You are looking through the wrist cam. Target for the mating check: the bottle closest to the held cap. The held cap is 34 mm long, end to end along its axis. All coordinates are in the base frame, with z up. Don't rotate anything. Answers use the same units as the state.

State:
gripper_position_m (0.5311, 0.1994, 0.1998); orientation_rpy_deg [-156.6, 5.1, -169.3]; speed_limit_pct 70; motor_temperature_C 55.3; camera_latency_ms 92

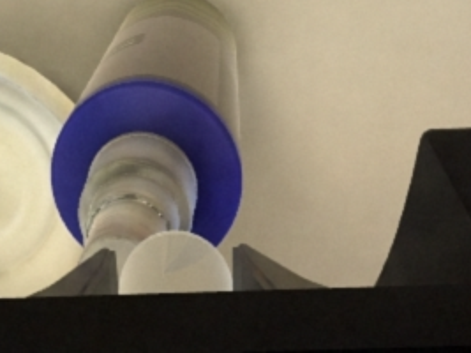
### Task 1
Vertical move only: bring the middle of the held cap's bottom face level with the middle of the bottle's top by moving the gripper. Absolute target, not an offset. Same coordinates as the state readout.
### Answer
(0.5311, 0.1994, 0.1971)

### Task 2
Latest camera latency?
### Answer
92 ms

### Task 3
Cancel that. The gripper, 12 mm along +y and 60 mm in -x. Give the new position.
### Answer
(0.4711, 0.2114, 0.1998)
